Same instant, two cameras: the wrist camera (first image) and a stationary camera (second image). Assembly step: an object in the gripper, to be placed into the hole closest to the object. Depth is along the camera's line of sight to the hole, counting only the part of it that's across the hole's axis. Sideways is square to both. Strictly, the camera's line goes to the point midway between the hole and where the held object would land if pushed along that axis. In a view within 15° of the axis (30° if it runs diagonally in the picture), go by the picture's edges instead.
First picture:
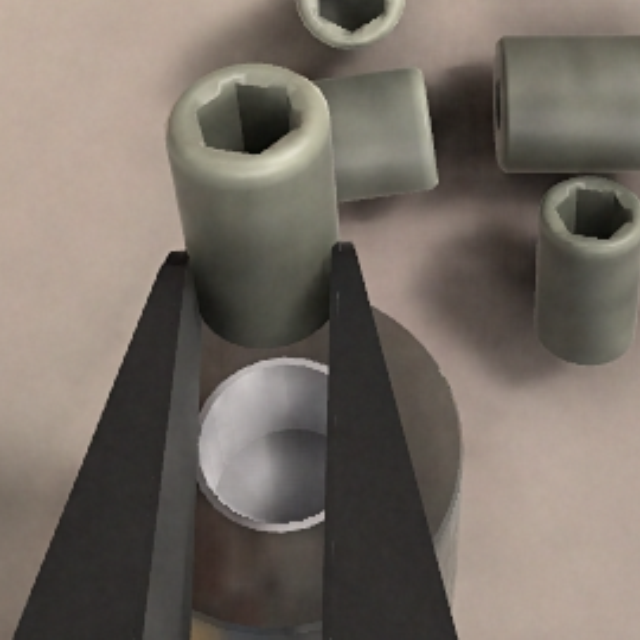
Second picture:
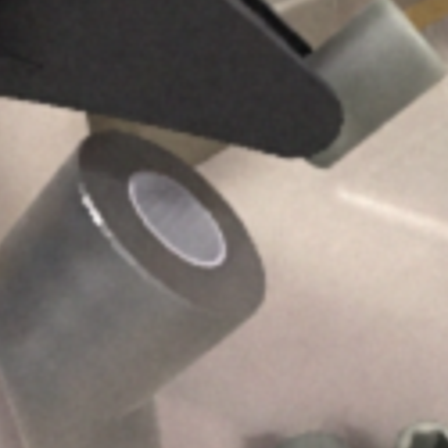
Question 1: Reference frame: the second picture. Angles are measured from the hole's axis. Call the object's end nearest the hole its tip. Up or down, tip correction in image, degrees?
Down 4.2°
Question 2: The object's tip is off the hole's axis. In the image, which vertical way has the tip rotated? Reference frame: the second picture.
Up
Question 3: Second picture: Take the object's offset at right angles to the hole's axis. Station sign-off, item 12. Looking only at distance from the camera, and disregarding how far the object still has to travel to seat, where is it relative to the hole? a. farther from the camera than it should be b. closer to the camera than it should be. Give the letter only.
a
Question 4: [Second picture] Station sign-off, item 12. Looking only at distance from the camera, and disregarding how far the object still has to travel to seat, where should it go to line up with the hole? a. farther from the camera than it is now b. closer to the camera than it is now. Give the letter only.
b
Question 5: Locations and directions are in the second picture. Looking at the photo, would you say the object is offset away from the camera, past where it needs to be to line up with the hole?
Yes
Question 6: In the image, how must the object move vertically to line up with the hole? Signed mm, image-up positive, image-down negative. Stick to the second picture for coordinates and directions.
+2 mm
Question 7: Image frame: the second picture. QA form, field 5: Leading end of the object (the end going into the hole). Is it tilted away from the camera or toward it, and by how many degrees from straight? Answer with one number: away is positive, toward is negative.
-3.3°
